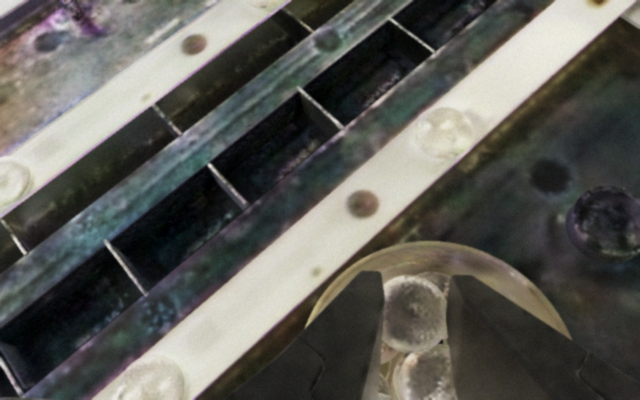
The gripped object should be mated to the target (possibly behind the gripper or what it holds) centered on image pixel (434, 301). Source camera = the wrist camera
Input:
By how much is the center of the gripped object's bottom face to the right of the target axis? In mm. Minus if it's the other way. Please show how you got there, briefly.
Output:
Lower end at x=409, y=313, target at x=434, y=301
Gap along the axis ≈ 8.5 mm
Pushed straight on, it lands at x=407, y=322
Its miss has a component of 28.2 px to the left
Scale that way ≈ 4.61 px/mm
Offset = 28.2 / 4.61 = 6.1 mm
Answer: -6.1
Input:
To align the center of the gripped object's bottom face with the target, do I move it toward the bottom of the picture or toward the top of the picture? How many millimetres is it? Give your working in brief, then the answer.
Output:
Lower end at x=409, y=313, target at x=434, y=301
Gap along the axis ≈ 8.5 mm
Pushed straight on, it lands at x=407, y=322
Its miss has a component of 20.9 px toward the bottom of the picture
Scale that way ≈ 4.54 px/mm
Offset = 20.9 / 4.54 = 4.6 mm
Answer: 4.6 mm up
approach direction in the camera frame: [0.09, 0.41, 0.91]
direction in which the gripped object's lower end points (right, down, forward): [0.02, 0.36, 0.93]
